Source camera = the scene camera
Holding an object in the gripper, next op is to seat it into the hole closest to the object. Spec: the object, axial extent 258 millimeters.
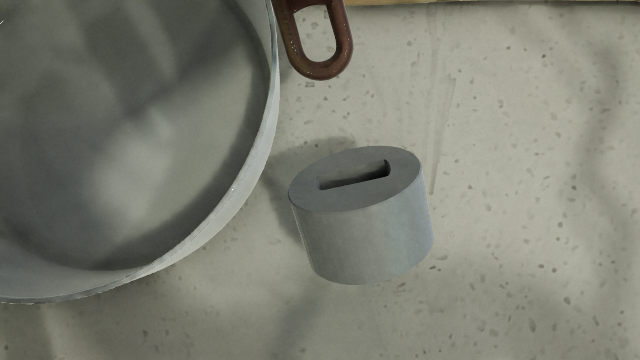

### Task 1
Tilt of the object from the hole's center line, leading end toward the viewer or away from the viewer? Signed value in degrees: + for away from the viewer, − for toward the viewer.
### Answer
-17
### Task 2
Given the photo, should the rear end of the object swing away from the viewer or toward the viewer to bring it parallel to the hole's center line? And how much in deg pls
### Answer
Toward, 17 degrees
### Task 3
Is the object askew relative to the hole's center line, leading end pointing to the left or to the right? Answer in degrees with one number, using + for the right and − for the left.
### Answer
+1
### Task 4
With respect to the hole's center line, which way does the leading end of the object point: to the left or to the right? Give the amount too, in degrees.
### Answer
Right, 1 degree
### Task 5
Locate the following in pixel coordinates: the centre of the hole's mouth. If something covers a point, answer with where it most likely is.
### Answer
(353, 175)
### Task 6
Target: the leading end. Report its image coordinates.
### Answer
(328, 79)
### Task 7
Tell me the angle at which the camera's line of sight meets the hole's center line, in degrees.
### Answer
63 degrees
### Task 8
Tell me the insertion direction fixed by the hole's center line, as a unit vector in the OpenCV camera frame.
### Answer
[0.24, 0.87, 0.44]
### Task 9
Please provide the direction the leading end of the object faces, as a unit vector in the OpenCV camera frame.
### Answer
[0.26, 0.95, 0.16]
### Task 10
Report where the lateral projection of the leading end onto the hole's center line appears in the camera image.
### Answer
(328, 77)
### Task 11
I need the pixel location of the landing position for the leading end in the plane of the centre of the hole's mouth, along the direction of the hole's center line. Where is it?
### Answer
(353, 178)
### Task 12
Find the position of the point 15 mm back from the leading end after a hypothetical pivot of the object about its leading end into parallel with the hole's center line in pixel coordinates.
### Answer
(316, 31)
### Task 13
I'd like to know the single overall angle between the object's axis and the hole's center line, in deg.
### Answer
17 degrees
